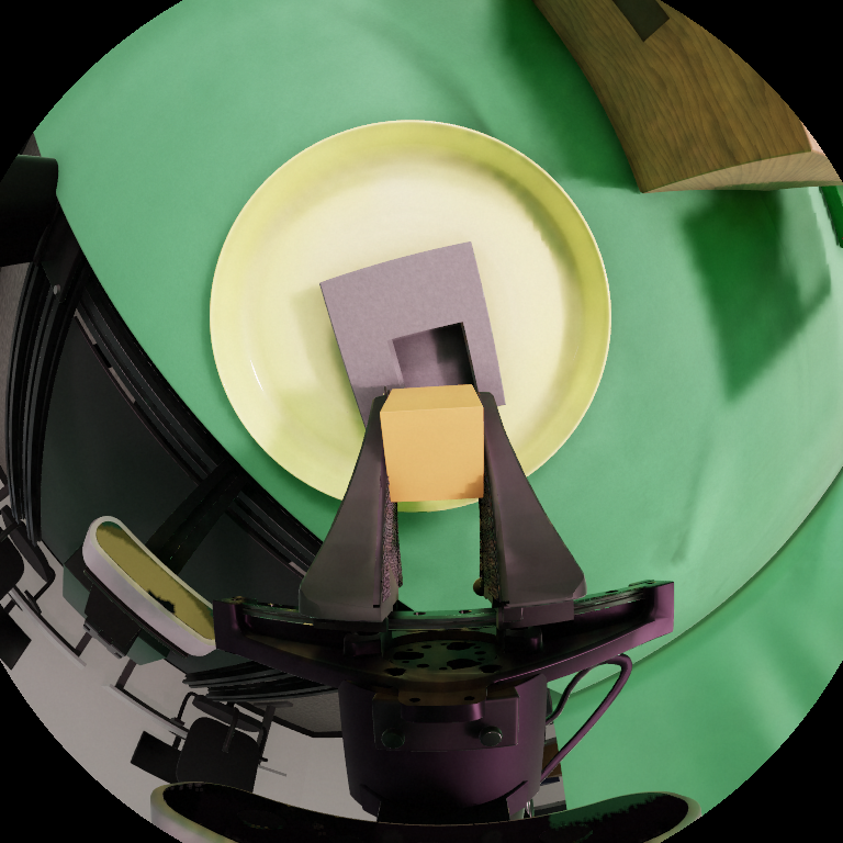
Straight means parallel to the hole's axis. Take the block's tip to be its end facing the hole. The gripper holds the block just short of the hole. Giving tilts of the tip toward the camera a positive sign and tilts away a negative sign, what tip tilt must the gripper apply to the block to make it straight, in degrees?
+4°

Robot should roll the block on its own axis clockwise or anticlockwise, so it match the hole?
anticlockwise

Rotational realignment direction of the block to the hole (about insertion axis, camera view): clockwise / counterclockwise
counterclockwise

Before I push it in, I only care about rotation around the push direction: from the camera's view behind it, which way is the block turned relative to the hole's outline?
Clockwise

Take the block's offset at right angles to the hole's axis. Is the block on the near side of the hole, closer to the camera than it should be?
No

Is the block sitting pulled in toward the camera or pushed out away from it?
Pushed out away from the camera, 19 mm.

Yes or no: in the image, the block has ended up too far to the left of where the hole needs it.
Yes
